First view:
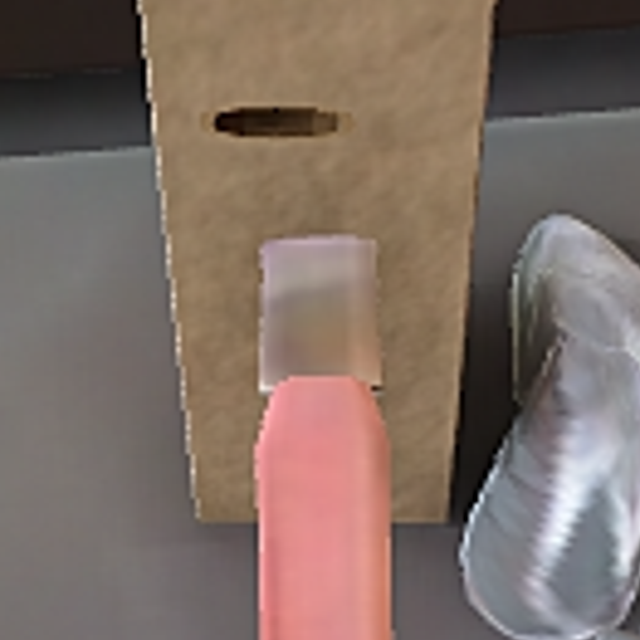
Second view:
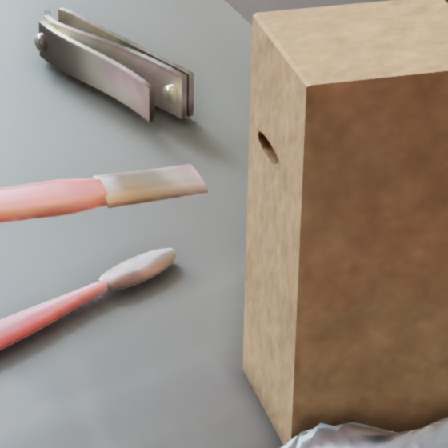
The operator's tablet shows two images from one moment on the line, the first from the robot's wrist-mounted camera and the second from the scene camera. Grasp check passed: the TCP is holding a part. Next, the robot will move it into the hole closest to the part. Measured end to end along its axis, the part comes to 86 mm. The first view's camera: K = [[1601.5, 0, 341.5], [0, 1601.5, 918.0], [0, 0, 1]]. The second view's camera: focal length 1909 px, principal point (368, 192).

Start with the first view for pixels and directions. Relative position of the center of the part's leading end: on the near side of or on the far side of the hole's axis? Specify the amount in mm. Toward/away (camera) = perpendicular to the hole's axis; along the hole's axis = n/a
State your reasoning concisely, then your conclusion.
The first view: leading end at (319, 245), hole at (277, 122)
The second view: leading end at (199, 178), hole at (268, 149)
Let g be the gap along the axis, d the offset away from the first view's camera, and s the offset to the right in the first view
s ≈ 3.4 mm
In the first view it looks 7.9 mm out along the axis: 0.59 g + 0.81 d - 0.02 s = 7.9
In the second view it looks 10.4 mm out along the axis: 0.96 g + 0.14 d - 0.24 s = 10.4
Solving: g = 11.5 mm, d = 1.5 mm
Answer: Far side, 1.5 mm
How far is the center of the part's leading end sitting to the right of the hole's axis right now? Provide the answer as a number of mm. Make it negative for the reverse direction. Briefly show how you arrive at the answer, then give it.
Leading end at (319, 245), hole at (277, 122)
Gap along the axis ≈ 11.4 mm
Pushed straight in, it lands at (321, 143)
Its miss has a component of 44.4 px right
Scale that way ≈ 13.0 px/mm
Offset = 44.4 / 13.0 = 3.4 mm
Answer: 3.4
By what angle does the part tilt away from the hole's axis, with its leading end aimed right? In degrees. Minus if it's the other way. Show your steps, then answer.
Leading end at (319, 245)
30 mm back along its center line: (323, 561)
If it were straight, that would be at (314, 562)
The difference has a component of 9.5 px right
At about 15.26 px/mm, that's 9.5 / 15.26 = 0.6 mm
Its back end leans asin(0.6 / 30) = 1° that way, so its leading end points left
Answer: -1
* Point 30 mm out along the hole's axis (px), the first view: (266, 413)
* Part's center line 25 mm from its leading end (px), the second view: (27, 200)
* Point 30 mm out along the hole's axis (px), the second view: (66, 172)
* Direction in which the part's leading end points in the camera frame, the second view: [0.93, -0.13, 0.34]
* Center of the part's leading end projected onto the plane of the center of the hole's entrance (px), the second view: (274, 169)
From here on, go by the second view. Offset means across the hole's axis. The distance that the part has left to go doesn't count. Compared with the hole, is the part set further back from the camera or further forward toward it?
Further forward
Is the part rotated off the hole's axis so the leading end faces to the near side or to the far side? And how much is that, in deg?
Far side, 1°
